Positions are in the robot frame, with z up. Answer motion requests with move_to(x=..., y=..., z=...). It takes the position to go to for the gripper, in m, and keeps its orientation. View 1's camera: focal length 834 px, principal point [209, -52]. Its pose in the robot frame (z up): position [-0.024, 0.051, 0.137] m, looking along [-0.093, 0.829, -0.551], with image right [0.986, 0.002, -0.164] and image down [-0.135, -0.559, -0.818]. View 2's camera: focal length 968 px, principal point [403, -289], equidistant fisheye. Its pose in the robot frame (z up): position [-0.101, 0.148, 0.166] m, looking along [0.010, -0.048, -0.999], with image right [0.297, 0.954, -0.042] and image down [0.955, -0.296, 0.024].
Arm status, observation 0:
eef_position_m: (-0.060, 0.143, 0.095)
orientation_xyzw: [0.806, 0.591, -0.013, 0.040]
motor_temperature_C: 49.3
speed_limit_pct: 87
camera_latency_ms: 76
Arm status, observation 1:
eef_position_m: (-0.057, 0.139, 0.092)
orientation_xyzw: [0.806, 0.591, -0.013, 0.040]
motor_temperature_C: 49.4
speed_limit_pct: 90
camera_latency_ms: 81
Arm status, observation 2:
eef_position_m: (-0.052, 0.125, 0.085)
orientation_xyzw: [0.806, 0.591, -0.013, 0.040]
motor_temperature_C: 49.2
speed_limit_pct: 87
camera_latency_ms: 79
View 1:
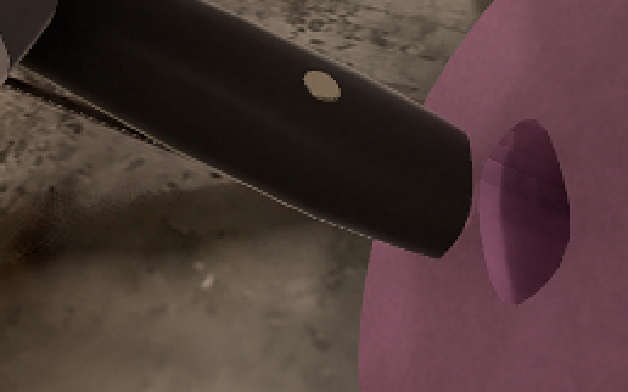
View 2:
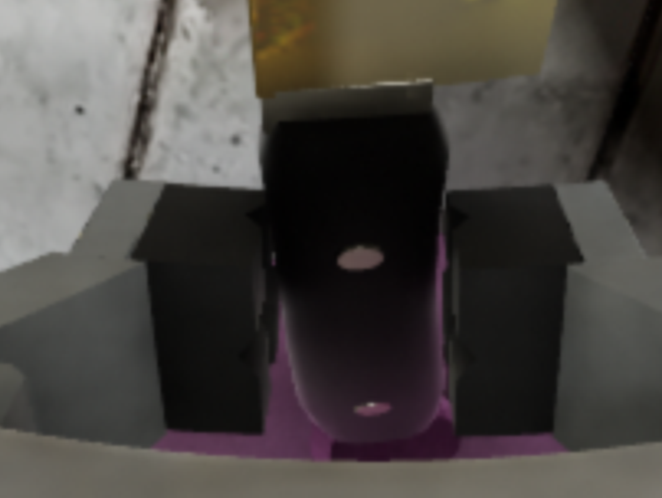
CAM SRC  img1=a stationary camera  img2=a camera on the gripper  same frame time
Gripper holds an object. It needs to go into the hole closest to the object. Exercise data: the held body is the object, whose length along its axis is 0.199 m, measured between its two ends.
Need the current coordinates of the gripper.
(-0.052, 0.125, 0.085)

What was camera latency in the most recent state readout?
79 ms
